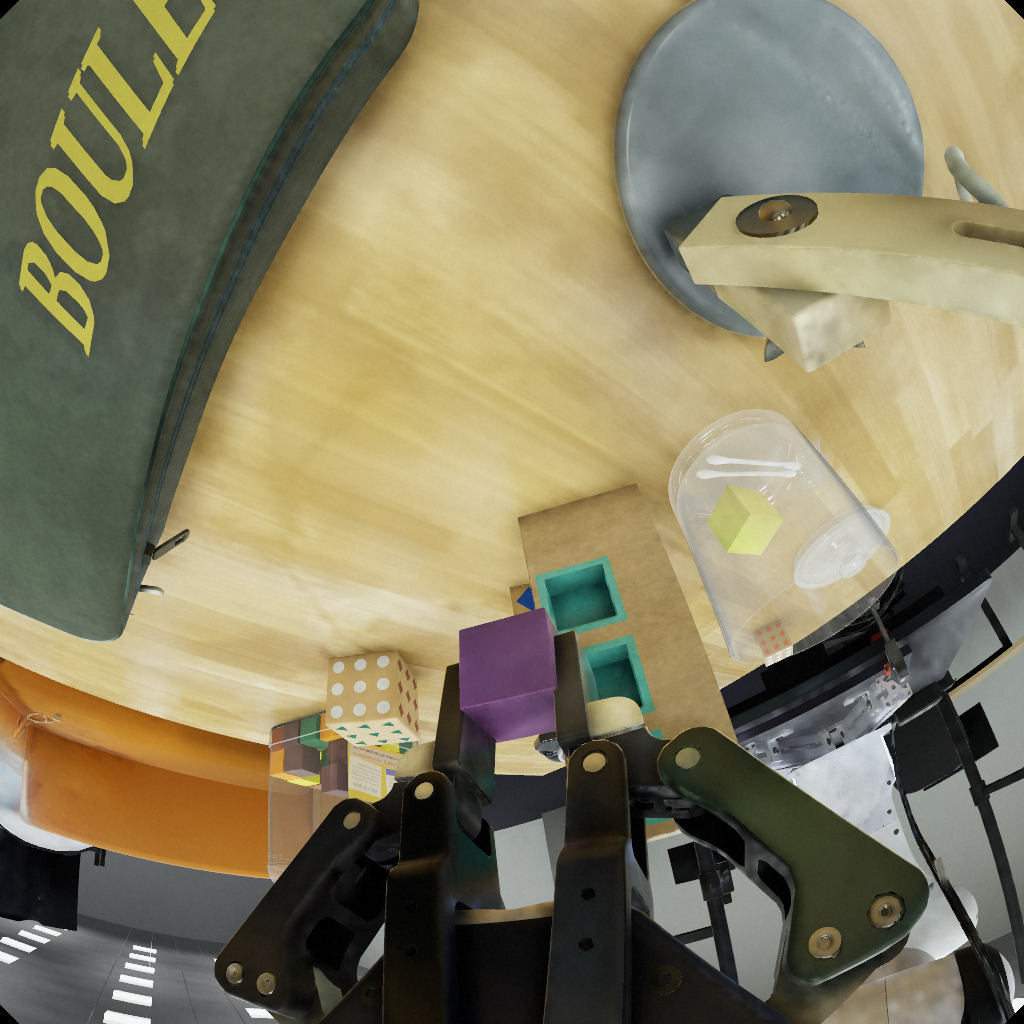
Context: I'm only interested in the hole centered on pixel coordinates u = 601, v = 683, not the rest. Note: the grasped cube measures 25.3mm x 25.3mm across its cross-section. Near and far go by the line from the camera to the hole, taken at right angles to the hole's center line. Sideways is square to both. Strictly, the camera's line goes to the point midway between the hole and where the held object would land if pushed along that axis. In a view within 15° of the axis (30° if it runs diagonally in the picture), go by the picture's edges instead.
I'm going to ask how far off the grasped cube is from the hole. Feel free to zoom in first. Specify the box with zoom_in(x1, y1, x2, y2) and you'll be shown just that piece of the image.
zoom_in(370, 540, 700, 870)
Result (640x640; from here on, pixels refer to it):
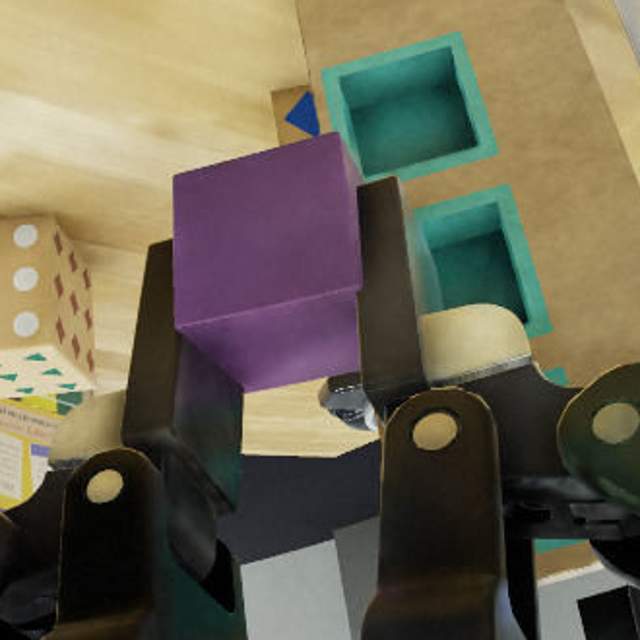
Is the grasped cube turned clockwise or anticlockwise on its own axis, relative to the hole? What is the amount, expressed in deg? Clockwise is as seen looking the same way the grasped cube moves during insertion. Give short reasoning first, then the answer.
Across its leading end, its midline runs from [240, 322] to [395, 285]
Matched to the hole, that would run from [240, 324] to [395, 283]
So it's rolled about 2° clockwise
Answer: Clockwise, 2 degrees
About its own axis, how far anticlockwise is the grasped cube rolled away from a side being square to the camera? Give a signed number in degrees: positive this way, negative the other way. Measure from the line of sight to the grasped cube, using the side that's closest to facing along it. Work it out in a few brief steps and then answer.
Across its leading end, its midline runs from [240, 322] to [395, 285]
Square to the camera, that would run from [249, 352] to [382, 257]
So it's rolled about 26° clockwise
Answer: -26
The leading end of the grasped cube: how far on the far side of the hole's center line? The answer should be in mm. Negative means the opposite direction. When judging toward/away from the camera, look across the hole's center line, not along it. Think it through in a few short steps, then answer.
Leading end at [316, 305], hole at [448, 277]
Gap along the axis ≈ 48.0 mm
Pushed straight in, it lands at [372, 381]
Its miss has a component of 60.2 px nearer to the camera
Scale that way ≈ 4.58 px/mm
Offset = 60.2 / 4.58 = 13.1 mm
Answer: -13.1
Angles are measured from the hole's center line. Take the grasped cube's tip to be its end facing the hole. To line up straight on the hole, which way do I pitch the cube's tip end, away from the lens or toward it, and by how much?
Away from the lens, 7°
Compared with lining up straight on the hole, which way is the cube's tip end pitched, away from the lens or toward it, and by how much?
Toward the lens, 7°
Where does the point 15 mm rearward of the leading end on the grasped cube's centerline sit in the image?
[284, 262]
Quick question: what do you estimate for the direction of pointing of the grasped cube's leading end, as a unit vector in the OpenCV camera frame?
[0.34, 0.70, 0.63]
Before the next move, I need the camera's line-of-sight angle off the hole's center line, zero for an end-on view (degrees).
21 degrees
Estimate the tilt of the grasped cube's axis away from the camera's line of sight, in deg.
31 degrees
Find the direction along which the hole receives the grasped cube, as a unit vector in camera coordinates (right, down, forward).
[0.27, 0.64, 0.72]
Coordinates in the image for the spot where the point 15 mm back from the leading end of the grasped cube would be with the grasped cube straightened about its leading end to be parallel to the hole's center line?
[292, 271]
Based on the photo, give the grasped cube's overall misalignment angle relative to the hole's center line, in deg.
7 degrees
